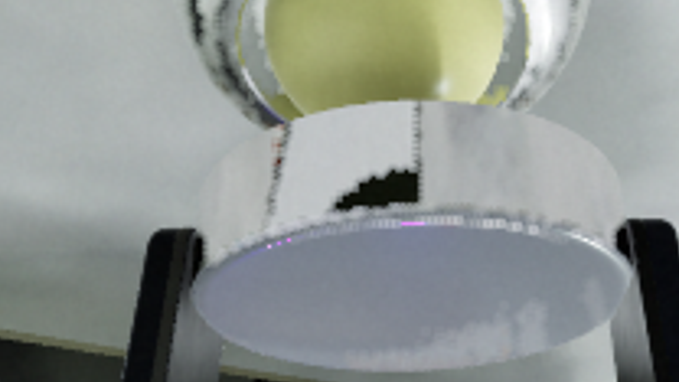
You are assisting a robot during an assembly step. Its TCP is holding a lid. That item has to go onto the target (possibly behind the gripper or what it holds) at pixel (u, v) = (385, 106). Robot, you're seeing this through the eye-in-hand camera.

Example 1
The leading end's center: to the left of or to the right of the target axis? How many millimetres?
3.3 mm right
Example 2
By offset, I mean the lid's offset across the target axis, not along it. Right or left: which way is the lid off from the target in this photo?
It's off to the right.
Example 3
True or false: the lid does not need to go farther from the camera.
True
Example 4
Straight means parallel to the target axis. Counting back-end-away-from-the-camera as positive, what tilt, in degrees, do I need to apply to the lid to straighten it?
-9 degrees
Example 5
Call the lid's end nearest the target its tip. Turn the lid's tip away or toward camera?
away
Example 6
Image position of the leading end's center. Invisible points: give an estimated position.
(409, 222)
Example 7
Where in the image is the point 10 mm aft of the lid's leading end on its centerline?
(411, 282)
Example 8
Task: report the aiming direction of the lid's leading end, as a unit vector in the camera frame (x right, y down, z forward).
[-0.03, -0.92, 0.40]
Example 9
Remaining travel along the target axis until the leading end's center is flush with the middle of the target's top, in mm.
21.1 mm
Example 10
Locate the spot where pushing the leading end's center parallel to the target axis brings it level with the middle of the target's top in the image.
(405, 121)
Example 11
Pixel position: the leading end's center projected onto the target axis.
(387, 209)
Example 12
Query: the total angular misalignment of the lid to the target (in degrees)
9
